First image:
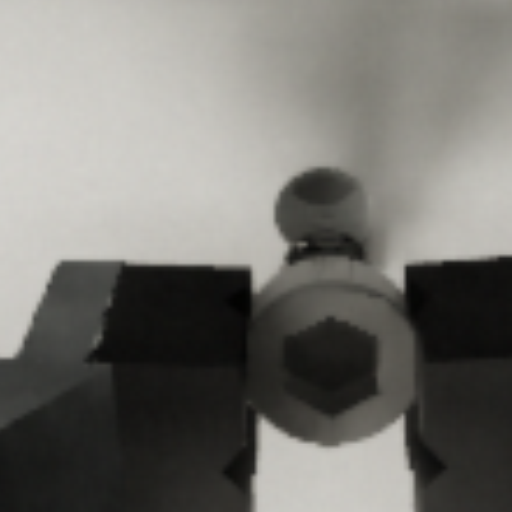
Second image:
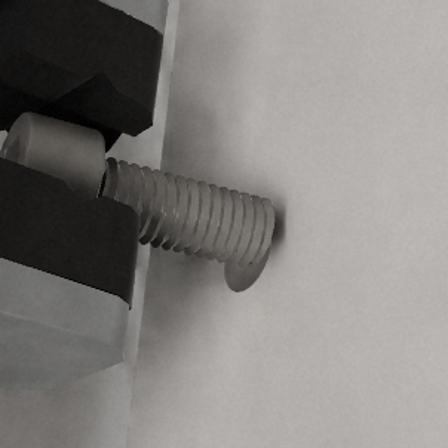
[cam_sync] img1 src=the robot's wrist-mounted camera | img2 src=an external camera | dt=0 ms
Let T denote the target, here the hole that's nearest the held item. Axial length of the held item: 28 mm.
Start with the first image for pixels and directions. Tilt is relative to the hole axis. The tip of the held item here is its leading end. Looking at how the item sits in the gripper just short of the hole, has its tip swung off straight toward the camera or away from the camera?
Its tip has swung 10° away from the camera.
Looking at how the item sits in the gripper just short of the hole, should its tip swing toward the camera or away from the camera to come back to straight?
Its tip should swing 10° toward the camera.
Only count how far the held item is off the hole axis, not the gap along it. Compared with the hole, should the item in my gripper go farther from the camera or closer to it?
It should go closer to the camera.
